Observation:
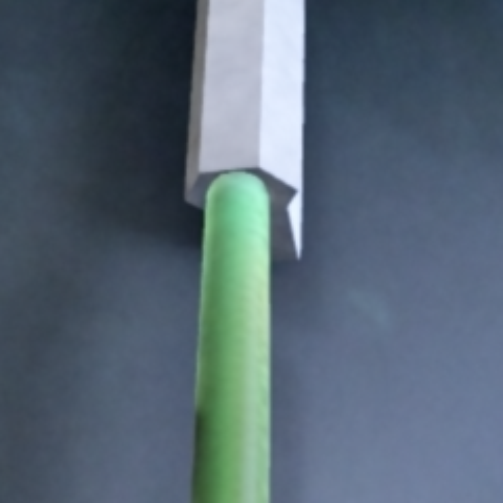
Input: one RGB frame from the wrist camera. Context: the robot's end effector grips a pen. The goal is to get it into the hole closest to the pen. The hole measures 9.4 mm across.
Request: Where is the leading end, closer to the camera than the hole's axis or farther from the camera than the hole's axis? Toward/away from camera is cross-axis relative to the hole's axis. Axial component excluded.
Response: closer
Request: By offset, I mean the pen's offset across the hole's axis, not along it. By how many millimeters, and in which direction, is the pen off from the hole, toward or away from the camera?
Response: 8 mm toward the camera
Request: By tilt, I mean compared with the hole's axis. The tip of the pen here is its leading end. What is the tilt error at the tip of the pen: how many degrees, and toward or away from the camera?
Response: 7° away from the camera
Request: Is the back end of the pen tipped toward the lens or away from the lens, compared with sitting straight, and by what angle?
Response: Toward the lens, 7°
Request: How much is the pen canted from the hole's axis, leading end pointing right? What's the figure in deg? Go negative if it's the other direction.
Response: -1
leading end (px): x=238, y=184
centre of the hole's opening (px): x=241, y=195
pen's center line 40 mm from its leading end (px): x=230, y=440
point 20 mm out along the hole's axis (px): x=237, y=315
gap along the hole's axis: 4 mm
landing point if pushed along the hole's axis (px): x=239, y=164
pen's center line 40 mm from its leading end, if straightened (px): x=227, y=455
